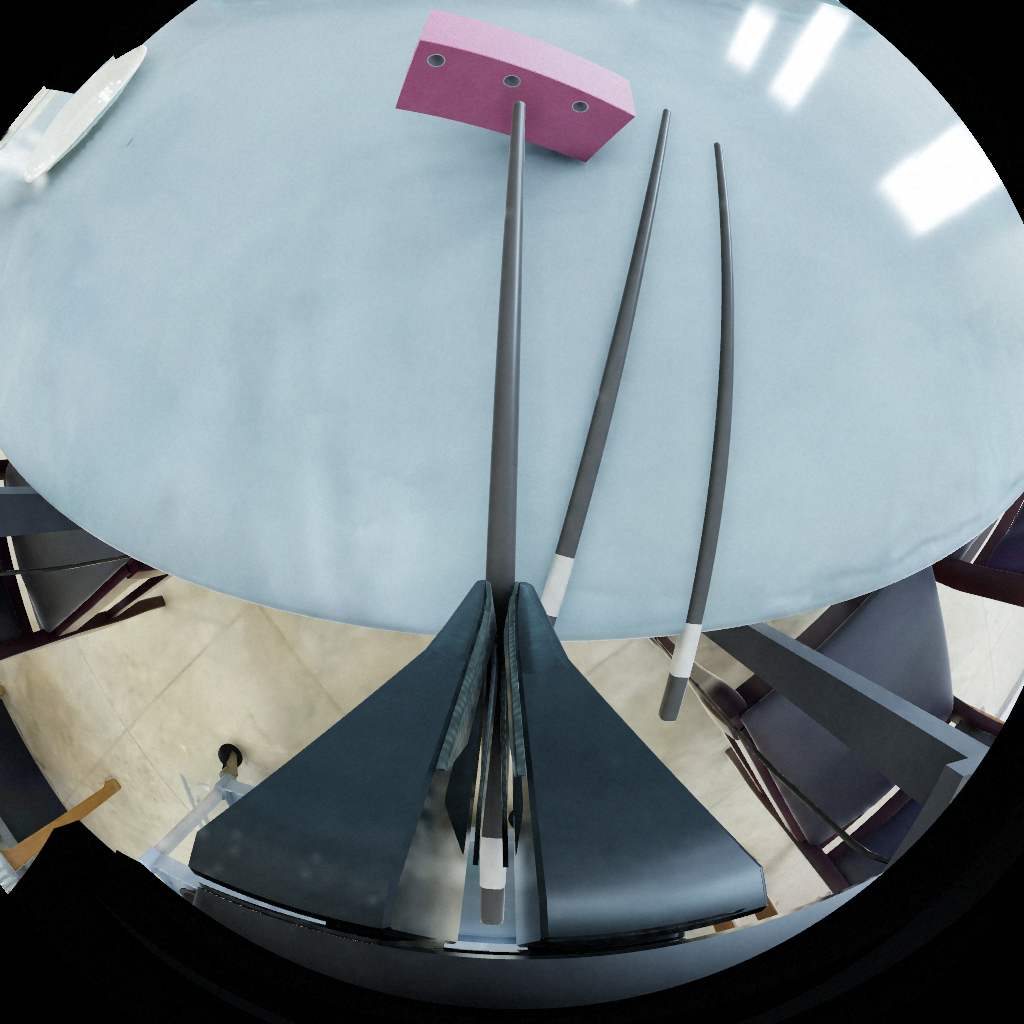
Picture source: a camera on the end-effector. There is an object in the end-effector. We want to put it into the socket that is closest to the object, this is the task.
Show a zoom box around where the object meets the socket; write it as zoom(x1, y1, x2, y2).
zoom(460, 60, 580, 180)
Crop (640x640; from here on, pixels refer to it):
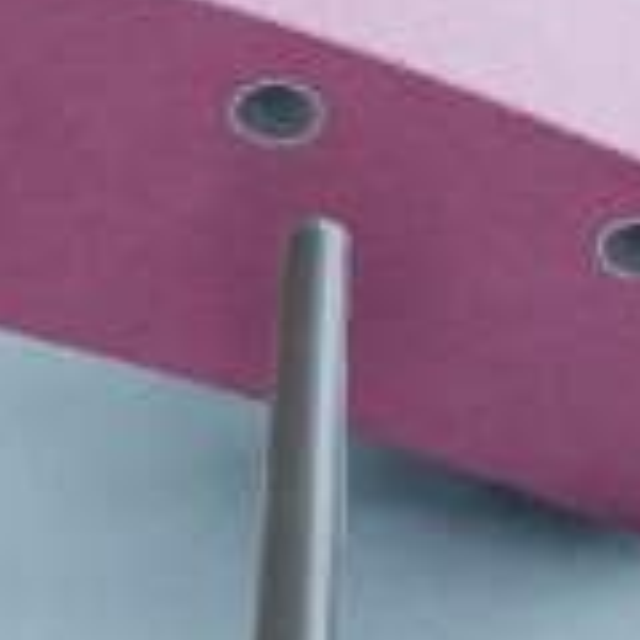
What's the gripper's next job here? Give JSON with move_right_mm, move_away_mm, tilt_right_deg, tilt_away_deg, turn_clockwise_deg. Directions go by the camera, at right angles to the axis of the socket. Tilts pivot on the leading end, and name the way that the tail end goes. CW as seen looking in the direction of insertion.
{"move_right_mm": -3.0, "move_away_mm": -2.6, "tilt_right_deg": 0, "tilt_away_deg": 4, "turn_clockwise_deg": 0}
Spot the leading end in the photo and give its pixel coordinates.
[315, 233]
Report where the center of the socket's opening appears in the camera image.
[277, 113]
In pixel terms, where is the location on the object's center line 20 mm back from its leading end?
[307, 395]
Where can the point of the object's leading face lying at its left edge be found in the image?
[282, 232]
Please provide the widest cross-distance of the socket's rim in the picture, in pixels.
82 px
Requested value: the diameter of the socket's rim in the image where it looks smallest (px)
56 px
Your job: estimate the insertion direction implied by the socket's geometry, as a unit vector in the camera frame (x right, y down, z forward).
[0.03, -1.00, -0.04]
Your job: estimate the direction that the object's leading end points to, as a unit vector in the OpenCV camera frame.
[0.03, -1.00, 0.03]
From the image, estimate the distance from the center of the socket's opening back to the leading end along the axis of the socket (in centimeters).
1.19 cm
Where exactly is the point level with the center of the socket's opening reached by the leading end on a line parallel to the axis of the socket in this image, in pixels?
[319, 141]
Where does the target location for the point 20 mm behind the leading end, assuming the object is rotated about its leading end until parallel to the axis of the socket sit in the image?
[307, 411]
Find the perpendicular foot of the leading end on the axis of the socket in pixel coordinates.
[271, 204]
